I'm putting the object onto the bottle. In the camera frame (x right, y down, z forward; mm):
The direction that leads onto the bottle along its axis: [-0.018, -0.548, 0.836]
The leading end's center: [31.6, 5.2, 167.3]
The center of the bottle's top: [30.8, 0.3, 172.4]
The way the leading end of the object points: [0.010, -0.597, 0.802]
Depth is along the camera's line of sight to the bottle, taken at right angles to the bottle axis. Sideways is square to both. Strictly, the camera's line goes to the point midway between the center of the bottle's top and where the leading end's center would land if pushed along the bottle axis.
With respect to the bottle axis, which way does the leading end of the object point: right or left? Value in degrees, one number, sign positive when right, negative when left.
+2.6

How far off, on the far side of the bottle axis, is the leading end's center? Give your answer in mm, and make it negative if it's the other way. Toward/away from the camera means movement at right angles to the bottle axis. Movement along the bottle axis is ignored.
+1.4

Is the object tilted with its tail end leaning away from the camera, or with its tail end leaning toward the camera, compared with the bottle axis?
away
